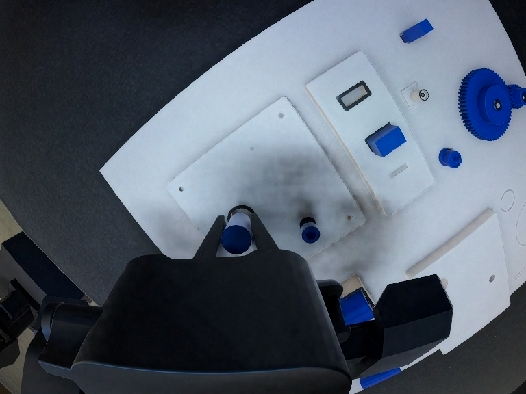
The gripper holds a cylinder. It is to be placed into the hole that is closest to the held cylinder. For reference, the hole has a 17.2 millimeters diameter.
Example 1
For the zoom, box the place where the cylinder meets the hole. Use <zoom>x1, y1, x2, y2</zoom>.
<zoom>180, 180, 280, 280</zoom>
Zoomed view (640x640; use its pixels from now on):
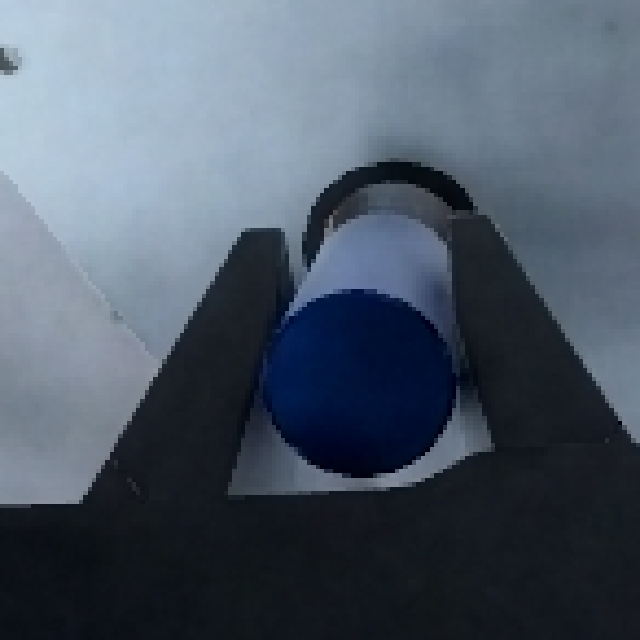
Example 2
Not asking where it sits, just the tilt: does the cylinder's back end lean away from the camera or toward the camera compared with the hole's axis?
toward
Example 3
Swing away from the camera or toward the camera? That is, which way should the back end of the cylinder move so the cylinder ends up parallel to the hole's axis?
away
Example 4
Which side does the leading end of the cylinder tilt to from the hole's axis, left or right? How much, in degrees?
left, 1°
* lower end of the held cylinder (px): (384, 283)
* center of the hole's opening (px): (395, 252)
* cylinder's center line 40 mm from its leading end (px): (363, 359)
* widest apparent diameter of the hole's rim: 148 px
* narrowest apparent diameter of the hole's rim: 136 px
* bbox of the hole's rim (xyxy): [323, 181, 468, 319]
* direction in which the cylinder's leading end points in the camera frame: [-0.04, -0.07, 1.00]
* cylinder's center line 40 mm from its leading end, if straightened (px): (329, 450)
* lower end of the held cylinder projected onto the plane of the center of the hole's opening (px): (394, 254)
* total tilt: 13°
